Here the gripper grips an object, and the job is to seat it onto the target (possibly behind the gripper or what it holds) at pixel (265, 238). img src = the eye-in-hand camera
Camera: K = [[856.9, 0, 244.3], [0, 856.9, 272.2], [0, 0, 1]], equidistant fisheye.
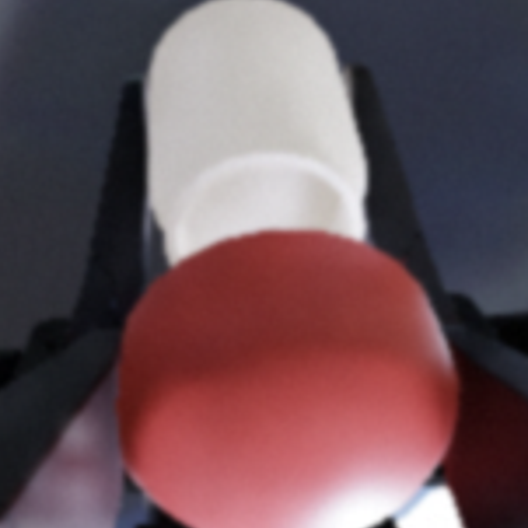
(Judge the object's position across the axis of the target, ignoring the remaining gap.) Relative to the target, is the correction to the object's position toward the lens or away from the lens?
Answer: Away from the lens
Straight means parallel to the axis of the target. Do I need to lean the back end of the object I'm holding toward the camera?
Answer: No.
